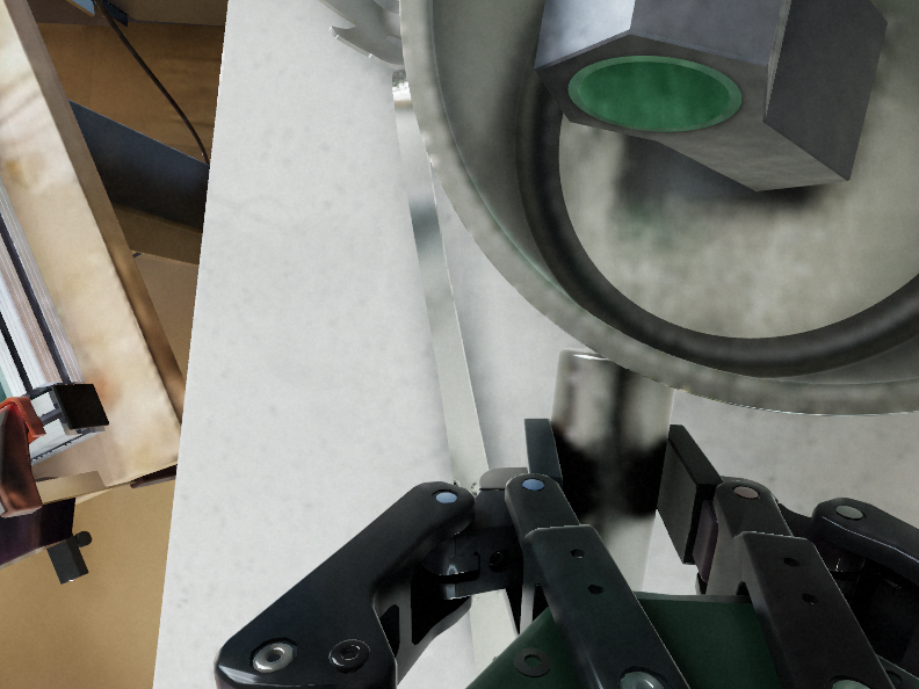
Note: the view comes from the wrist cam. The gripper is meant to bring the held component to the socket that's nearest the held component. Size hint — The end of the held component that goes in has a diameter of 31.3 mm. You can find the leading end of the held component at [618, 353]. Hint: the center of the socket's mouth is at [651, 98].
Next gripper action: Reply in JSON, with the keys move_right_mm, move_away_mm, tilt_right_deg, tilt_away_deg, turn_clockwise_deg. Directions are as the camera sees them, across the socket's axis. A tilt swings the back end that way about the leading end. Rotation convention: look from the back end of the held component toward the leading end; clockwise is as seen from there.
{"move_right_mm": -4.1, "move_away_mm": -7.3, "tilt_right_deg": -3, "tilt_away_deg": -4, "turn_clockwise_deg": 0}
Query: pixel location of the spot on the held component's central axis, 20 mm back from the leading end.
[608, 427]
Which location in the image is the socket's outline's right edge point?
[728, 105]
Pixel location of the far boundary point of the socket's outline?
[647, 127]
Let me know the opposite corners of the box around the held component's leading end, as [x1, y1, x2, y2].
[559, 347, 679, 361]
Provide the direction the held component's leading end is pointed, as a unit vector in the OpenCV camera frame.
[0.10, -0.98, -0.18]
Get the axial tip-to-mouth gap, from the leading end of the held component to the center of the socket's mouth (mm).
61
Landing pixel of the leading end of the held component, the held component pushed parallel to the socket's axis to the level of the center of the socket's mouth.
[666, 112]
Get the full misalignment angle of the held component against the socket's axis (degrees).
5
